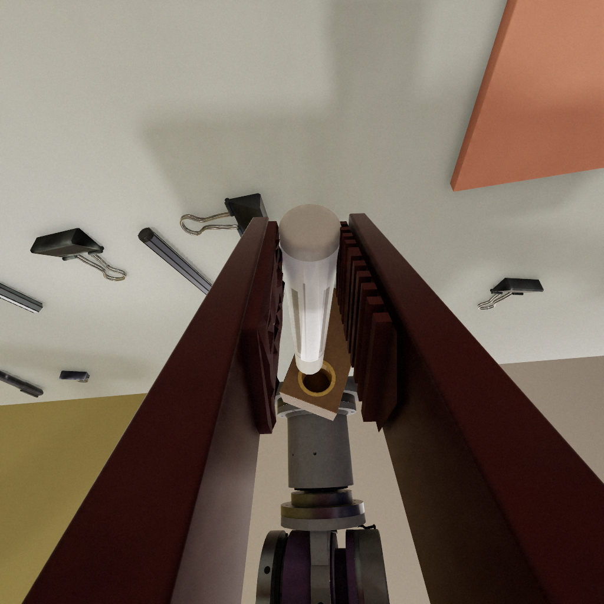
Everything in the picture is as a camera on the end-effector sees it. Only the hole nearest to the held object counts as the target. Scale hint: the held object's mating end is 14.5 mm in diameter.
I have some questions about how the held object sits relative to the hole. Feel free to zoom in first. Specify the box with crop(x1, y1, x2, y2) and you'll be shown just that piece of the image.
crop(260, 310, 370, 420)
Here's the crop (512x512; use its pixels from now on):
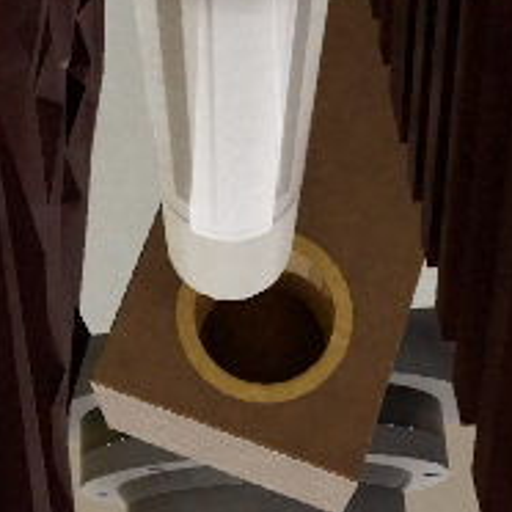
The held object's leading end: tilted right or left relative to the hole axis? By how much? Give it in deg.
0°
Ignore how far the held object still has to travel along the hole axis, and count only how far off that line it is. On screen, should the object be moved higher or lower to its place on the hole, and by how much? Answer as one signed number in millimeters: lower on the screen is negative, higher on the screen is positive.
-3 mm
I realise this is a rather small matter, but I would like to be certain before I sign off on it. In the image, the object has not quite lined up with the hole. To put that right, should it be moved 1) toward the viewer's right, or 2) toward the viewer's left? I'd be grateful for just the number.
1
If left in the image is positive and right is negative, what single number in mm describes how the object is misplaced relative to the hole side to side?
+4 mm
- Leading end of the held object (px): [229, 239]
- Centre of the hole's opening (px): [264, 312]
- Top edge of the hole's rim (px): [262, 243]
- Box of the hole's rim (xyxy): [193, 243, 335, 384]
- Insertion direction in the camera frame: [0.02, 0.48, 0.88]
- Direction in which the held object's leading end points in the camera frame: [0.02, 0.47, 0.88]
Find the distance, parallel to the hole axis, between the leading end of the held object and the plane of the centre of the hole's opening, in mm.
Hard to tell from nearly end-on: about 10 to 29 mm. A side view would settle it.
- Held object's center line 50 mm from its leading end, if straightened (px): [228, 60]
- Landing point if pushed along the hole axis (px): [229, 293]
